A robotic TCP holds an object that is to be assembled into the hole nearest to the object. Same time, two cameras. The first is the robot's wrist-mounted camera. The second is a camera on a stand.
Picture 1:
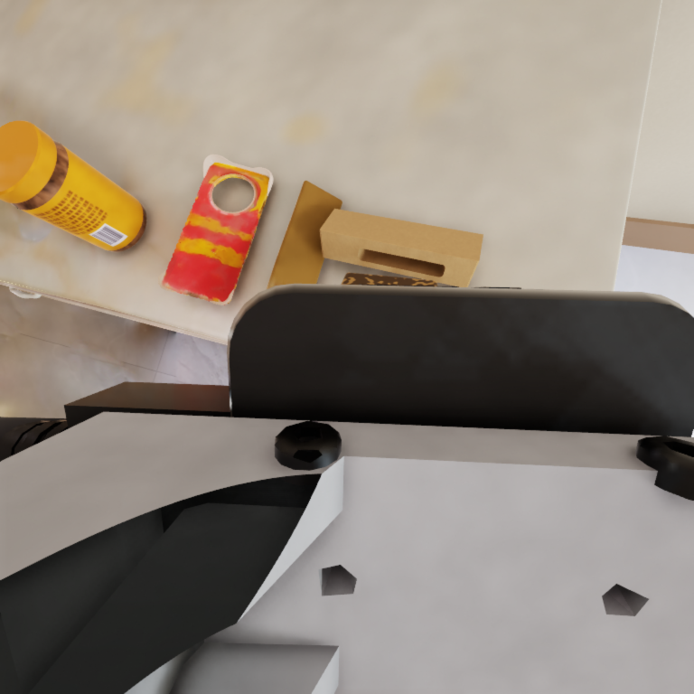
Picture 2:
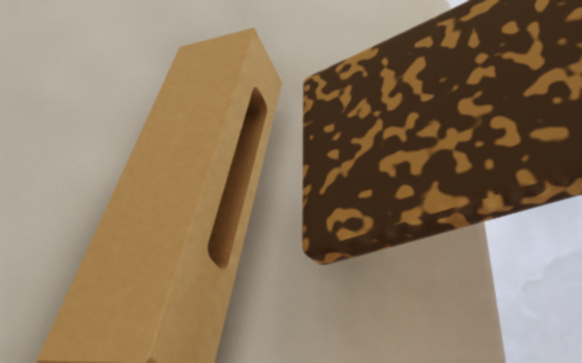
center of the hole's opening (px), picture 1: (399, 262)
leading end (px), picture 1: (390, 280)
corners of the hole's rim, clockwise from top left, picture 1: (358, 247), (446, 265), (442, 277), (358, 260)
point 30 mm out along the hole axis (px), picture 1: (391, 284)
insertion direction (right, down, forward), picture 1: [0.34, -0.78, 0.53]
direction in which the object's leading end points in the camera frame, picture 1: [0.24, -0.68, 0.69]
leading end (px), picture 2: (307, 162)
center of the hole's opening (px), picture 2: (241, 168)
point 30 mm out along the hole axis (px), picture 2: (318, 157)
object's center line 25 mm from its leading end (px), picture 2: (374, 136)
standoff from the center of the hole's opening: 26.3 mm
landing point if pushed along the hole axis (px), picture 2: (240, 172)
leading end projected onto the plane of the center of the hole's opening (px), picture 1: (397, 261)
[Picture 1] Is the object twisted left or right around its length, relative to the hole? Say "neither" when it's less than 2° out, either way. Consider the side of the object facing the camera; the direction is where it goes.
left
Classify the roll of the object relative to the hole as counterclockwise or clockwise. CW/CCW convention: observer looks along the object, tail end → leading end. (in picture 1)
counterclockwise
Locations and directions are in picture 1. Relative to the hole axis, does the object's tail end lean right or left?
right
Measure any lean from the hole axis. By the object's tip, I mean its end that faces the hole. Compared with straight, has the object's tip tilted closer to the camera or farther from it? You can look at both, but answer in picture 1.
Farther from the camera.
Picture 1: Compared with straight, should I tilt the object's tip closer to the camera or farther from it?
Closer to the camera.
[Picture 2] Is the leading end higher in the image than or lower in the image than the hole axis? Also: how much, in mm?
1.1 mm lower
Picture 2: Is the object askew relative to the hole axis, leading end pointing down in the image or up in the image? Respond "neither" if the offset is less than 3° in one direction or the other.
down
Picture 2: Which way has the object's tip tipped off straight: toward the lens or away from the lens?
Away from the lens, by 4°.
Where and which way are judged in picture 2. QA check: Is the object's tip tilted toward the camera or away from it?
The tip is tilted 4° away from the camera.
